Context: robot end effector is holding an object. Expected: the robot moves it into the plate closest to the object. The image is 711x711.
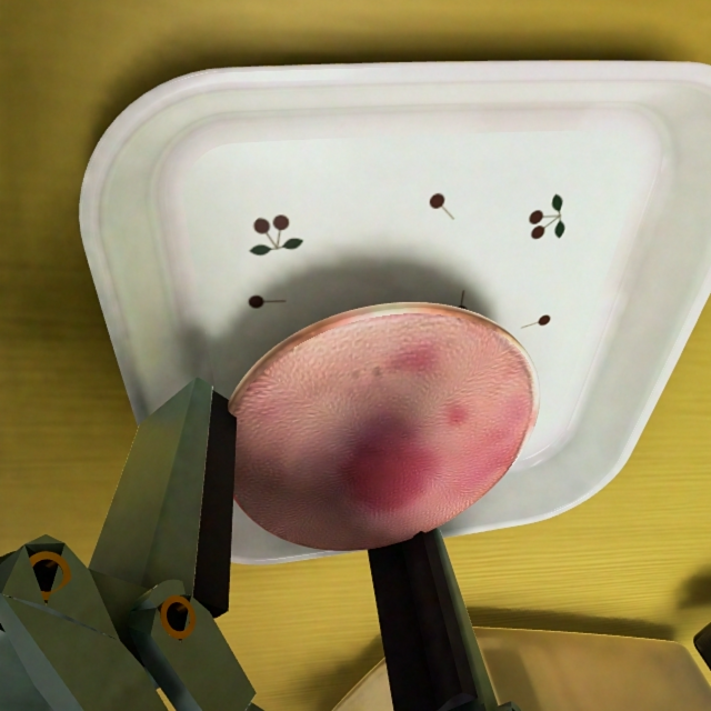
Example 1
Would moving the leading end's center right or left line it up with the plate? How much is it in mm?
17.7 mm right
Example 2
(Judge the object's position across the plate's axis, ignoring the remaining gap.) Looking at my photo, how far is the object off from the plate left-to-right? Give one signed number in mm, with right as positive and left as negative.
-17.7 mm
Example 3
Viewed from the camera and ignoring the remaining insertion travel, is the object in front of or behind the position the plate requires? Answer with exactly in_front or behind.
behind
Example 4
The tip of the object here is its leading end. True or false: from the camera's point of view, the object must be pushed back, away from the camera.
False
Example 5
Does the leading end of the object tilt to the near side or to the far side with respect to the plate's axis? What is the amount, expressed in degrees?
1° to the far side
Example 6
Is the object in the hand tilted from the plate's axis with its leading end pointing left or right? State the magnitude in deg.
2° left
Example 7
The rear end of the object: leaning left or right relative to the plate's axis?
right
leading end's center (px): (383, 440)
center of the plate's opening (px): (431, 380)
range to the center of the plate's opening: 14.7 cm
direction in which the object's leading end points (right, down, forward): [-0.21, -0.58, 0.79]
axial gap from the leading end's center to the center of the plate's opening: 7.1 mm
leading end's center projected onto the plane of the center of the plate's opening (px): (377, 421)
